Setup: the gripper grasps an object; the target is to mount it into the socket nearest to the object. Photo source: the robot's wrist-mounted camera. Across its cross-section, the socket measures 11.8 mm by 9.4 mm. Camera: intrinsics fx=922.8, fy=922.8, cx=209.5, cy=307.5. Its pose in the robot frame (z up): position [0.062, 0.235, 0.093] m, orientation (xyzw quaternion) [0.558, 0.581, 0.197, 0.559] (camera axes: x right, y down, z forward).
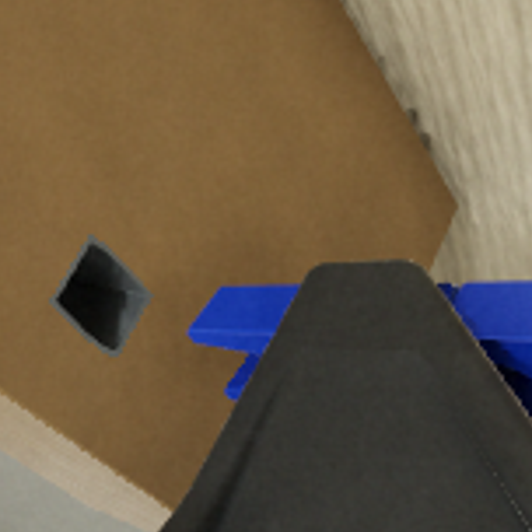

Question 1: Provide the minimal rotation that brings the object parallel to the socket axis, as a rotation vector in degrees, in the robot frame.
[7, 3, -3]
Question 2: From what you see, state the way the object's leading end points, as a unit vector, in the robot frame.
[0.40, -0.91, 0.13]
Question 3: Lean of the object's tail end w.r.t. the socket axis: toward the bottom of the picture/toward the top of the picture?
Up
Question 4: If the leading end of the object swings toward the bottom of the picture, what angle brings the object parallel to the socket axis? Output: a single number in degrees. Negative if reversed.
-8.0
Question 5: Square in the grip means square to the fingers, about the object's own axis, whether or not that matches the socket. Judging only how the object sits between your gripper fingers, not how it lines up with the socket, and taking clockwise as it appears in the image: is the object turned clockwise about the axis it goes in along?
Yes
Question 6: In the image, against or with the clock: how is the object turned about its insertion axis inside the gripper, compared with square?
with the clock
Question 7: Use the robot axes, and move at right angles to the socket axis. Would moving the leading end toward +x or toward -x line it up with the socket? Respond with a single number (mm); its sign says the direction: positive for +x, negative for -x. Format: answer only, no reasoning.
-3.8
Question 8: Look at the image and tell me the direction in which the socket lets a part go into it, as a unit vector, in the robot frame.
[0.36, -0.93, 0.00]
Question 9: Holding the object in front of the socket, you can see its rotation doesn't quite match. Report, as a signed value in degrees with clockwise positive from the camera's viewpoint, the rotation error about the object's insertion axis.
+16.5 degrees
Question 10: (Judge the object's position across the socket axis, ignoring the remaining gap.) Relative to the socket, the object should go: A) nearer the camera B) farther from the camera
A
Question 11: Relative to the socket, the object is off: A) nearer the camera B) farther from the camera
B
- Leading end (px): (223,343)
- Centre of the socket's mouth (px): (103,298)
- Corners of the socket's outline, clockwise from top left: (92,239), (148,292), (113,355), (53,304)
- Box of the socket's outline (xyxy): [53, 239, 148, 355]
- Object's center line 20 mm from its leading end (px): (376,346)
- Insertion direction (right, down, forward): [-0.72, -0.13, 0.68]
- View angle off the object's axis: 49.0°
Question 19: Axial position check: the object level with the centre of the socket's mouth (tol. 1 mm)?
No
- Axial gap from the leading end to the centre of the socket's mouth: 17.8 mm
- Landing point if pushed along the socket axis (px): (120,321)
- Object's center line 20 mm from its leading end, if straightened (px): (372,374)
